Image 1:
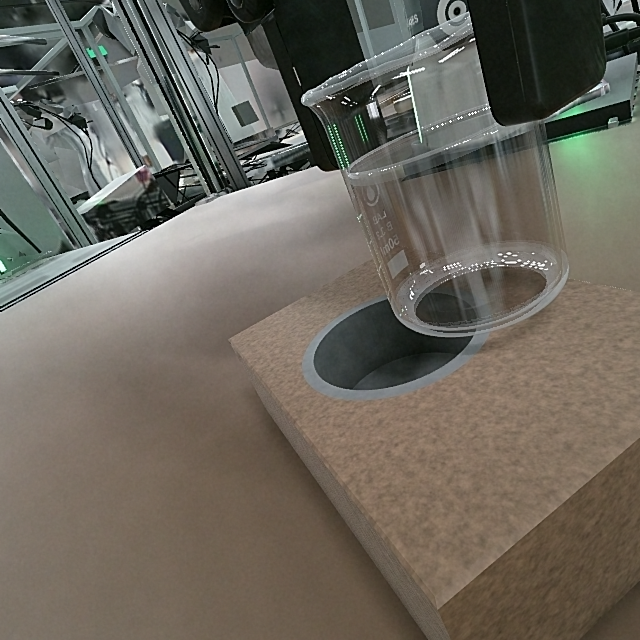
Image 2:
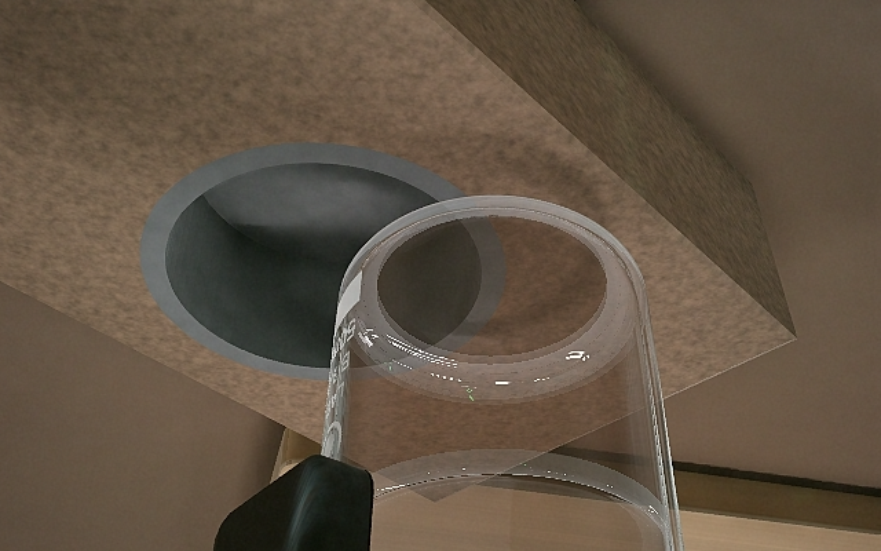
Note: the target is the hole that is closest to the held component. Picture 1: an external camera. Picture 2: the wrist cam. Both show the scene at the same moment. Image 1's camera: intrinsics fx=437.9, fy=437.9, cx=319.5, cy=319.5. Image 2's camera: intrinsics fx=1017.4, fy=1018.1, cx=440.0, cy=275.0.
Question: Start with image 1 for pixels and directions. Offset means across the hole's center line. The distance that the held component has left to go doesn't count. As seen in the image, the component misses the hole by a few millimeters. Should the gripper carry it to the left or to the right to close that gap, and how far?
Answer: To the left, 24.9 mm

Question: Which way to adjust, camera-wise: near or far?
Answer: Far.

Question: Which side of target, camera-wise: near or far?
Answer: Near.

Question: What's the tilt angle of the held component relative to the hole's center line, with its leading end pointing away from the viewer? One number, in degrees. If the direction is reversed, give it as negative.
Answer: -1
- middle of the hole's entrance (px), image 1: (390, 335)
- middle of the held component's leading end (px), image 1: (477, 297)
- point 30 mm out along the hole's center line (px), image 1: (356, 238)
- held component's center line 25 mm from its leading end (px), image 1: (452, 207)
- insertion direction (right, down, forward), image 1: [0.36, 0.83, 0.42]
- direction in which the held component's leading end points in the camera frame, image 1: [0.38, 0.83, 0.40]
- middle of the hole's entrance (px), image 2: (325, 277)
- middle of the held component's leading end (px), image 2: (491, 287)
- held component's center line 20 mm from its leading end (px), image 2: (493, 403)
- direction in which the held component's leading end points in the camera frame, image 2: [0.02, -0.75, 0.66]
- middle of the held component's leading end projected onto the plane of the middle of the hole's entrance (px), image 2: (490, 262)
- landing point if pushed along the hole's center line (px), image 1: (481, 313)

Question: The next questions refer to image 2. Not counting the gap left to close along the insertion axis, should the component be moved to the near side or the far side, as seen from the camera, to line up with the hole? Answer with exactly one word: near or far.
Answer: far

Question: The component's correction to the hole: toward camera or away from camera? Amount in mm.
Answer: Away from camera, 4.2 mm.
